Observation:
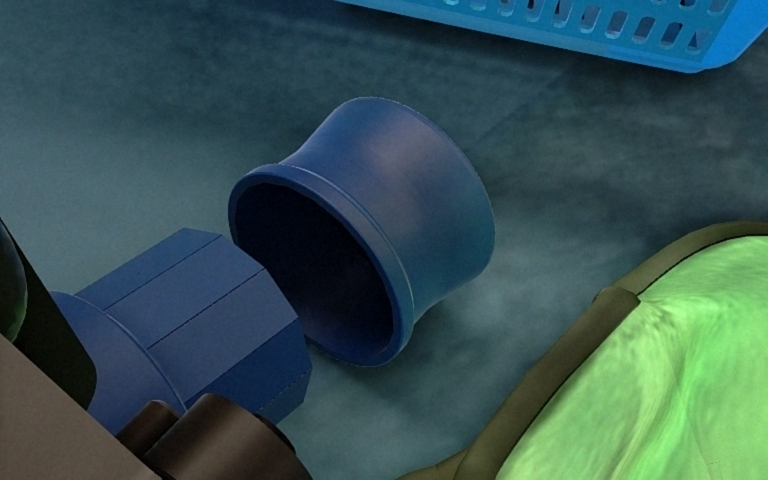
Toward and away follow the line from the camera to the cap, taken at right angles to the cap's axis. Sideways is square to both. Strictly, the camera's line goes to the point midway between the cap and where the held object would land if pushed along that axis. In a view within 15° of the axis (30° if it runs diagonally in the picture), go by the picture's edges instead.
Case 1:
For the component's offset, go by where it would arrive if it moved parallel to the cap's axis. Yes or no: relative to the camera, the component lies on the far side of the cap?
Yes
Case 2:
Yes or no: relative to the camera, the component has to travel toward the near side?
Yes
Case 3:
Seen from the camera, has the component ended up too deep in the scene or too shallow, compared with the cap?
Too deep
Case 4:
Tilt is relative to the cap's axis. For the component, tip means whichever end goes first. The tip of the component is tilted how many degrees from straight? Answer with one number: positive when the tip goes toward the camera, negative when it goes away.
-8°
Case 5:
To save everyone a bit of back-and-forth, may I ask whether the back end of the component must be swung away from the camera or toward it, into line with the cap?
Away
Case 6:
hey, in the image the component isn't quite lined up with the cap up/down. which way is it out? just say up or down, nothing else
up
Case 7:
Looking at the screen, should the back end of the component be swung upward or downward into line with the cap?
downward
